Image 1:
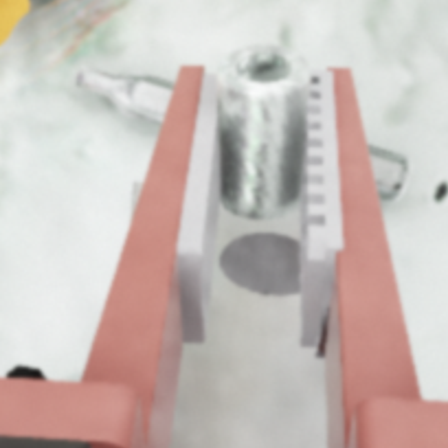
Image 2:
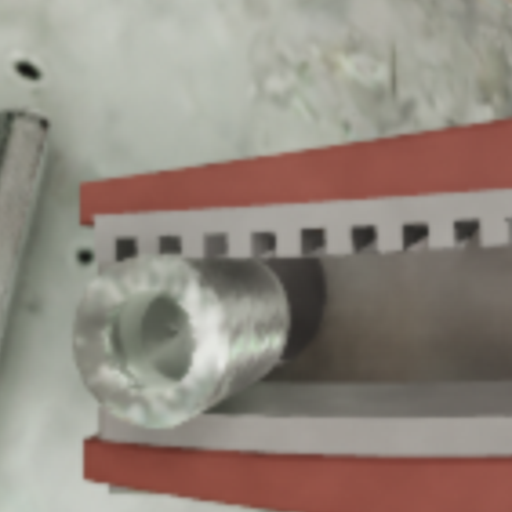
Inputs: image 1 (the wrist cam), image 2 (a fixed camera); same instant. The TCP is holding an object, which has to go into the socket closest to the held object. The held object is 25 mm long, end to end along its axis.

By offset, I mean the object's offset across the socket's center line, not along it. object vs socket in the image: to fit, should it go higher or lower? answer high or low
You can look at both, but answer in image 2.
high
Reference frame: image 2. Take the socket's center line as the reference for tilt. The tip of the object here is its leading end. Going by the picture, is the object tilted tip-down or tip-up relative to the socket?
tip-up
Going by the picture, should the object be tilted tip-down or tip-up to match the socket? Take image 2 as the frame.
tip-down
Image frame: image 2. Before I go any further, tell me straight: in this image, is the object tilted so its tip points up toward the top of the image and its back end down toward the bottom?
Yes
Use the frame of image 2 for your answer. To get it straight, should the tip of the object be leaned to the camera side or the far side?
Lean it 8° to the camera side.
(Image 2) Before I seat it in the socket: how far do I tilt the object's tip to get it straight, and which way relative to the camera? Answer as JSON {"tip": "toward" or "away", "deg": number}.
{"tip": "toward", "deg": 8}
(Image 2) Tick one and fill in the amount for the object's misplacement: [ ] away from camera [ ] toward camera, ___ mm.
Toward camera, 3.0 mm
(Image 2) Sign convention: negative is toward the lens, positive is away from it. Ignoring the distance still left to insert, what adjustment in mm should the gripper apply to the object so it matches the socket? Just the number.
3.0
